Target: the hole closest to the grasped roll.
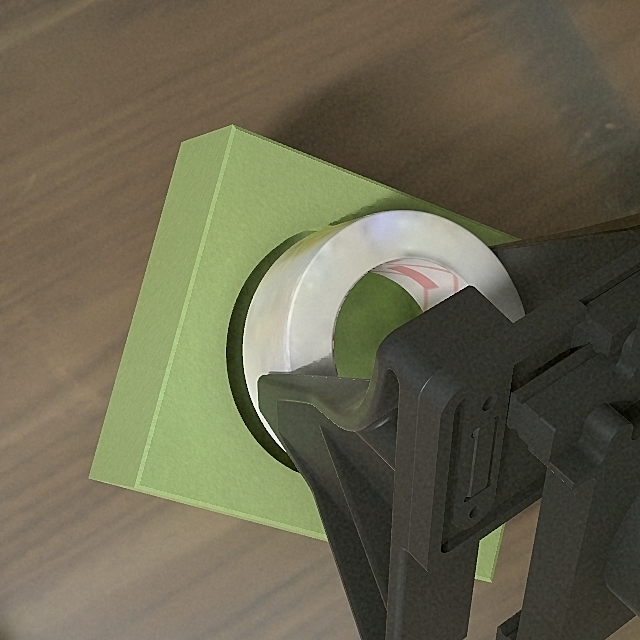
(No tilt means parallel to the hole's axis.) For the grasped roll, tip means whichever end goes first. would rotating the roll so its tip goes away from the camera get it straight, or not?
no
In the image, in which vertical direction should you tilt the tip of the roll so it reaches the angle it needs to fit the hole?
Up
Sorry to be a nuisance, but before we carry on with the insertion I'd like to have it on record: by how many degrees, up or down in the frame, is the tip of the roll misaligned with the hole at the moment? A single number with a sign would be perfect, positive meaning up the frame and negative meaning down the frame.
-3°
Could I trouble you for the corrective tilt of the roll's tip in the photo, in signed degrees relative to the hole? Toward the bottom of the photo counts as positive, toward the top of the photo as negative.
-3°
